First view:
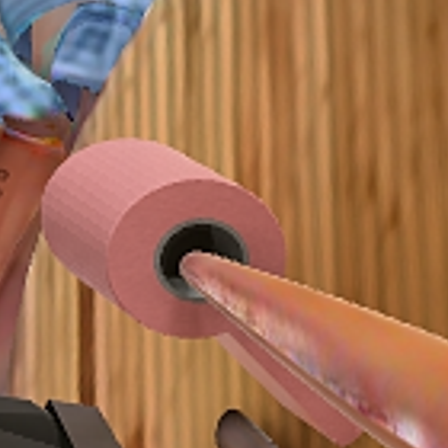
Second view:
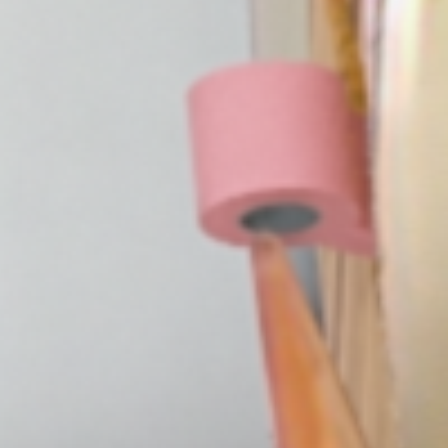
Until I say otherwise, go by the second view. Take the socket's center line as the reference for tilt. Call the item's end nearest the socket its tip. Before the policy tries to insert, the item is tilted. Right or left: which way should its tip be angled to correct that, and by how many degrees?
Right, 9 degrees
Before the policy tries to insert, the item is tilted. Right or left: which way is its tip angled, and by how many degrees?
Left, 9 degrees
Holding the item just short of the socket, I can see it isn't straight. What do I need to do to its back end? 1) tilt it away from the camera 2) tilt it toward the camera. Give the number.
2
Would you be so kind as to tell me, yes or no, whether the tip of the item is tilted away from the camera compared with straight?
No
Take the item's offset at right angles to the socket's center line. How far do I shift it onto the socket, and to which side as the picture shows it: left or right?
4 mm to the right
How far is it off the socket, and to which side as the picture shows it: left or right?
4 mm to the left
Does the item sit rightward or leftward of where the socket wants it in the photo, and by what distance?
Leftward, 4 mm
